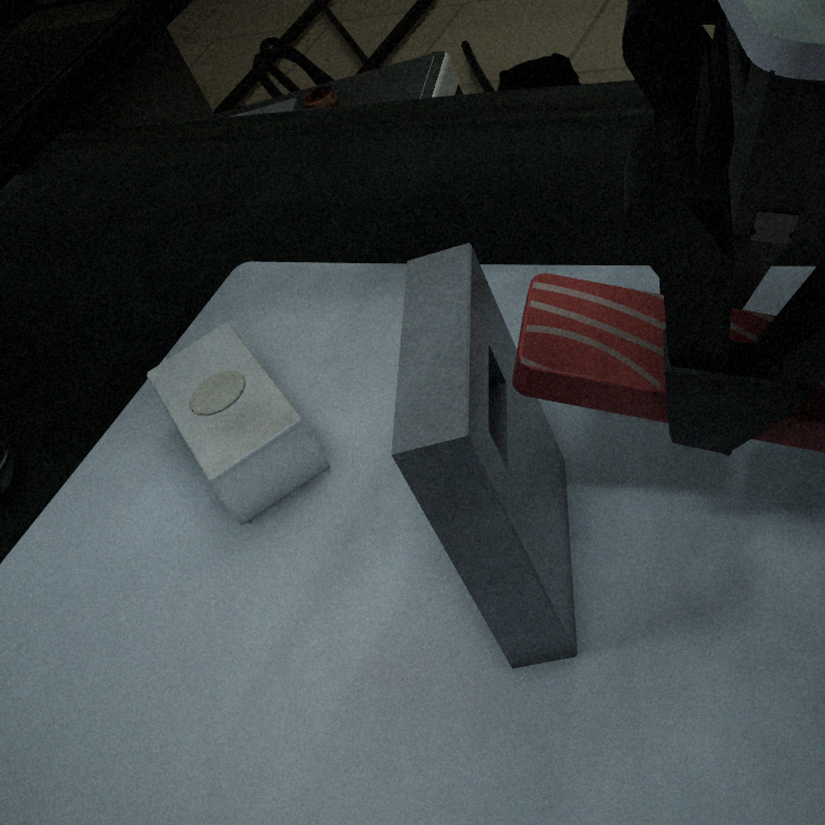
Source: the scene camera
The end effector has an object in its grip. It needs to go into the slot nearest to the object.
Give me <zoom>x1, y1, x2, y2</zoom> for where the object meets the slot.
<zoom>350, 120, 820, 590</zoom>
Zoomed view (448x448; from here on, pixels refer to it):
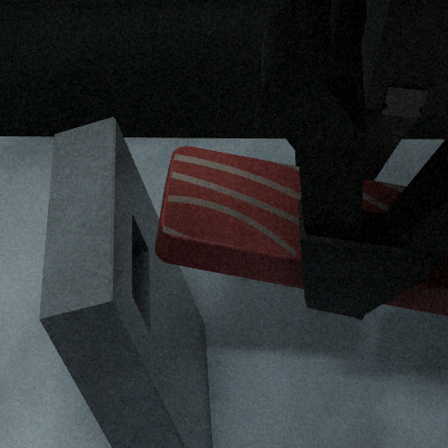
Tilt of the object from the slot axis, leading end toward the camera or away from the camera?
toward
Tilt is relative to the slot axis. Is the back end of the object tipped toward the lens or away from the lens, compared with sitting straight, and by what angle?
Away from the lens, 13.5°
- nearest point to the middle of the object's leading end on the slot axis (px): x=180, y=262
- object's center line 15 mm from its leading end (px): x=228, y=213
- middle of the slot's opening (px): x=141, y=272
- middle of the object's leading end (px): x=163, y=201
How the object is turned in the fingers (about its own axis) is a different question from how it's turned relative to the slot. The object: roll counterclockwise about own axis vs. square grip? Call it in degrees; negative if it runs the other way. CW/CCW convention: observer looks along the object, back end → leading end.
11.4
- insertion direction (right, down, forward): [-0.93, 0.24, 0.28]
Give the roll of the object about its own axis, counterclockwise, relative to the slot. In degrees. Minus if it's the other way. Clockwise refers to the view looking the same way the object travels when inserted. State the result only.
11.7
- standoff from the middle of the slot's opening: 9.3 mm
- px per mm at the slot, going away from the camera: 0.9
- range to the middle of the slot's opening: 26.5 cm
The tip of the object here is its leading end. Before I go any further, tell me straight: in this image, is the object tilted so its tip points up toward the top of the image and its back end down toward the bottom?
Yes
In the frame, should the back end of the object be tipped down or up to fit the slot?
up
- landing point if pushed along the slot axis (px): x=123, y=212
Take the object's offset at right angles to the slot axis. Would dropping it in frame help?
Yes
